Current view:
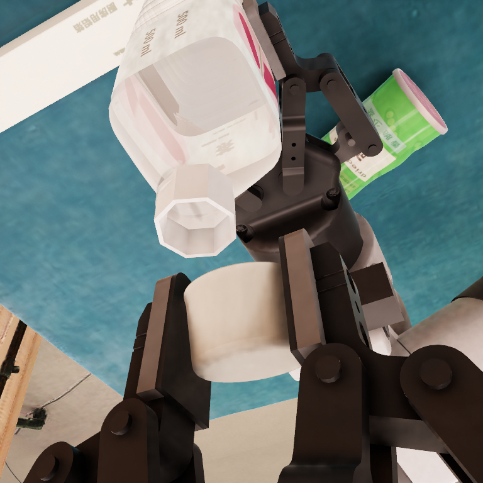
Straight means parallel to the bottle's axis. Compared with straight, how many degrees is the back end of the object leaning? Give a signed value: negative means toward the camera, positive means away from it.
+16.5°
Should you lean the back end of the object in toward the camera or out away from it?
toward
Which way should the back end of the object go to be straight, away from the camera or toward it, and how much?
Toward the camera, 16.5 degrees.
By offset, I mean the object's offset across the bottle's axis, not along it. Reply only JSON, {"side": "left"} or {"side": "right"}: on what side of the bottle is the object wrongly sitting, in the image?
{"side": "right"}
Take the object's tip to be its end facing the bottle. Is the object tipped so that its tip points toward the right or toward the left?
Its tip points toward the left.
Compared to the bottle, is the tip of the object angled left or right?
Left.
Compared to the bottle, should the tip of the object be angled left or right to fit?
Right.
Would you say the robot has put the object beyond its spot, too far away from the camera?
No
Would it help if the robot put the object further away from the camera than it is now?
Yes
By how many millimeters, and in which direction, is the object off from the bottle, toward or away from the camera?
2.4 mm toward the camera
